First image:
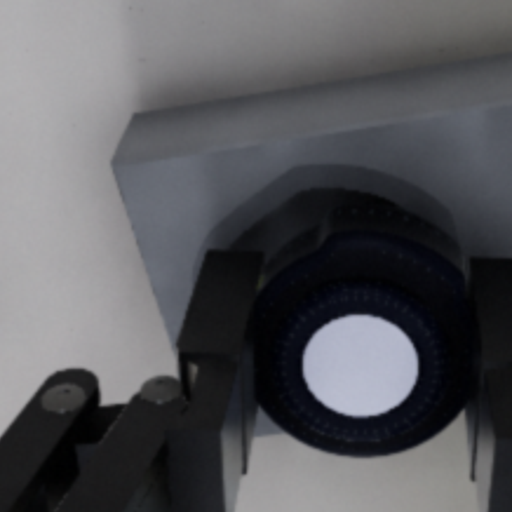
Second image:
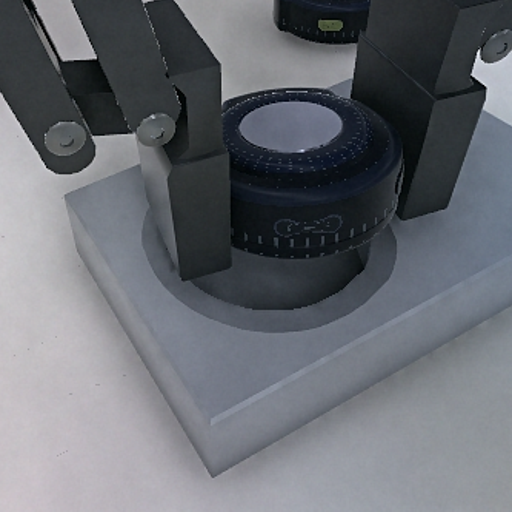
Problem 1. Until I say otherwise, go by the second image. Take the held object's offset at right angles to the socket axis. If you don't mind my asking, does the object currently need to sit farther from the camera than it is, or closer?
closer
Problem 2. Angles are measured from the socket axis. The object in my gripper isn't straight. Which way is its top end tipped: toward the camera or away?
Away from the camera.
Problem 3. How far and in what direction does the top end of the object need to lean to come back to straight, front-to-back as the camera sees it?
7° toward the camera
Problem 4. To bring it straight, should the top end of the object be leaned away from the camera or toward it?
Lean it 7 degrees toward the camera.
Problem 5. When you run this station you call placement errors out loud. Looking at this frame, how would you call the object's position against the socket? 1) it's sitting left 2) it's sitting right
2
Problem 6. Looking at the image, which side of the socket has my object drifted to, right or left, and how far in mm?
Right, 3.6 mm
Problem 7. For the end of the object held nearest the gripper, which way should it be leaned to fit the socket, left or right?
right
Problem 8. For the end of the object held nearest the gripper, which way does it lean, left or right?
left
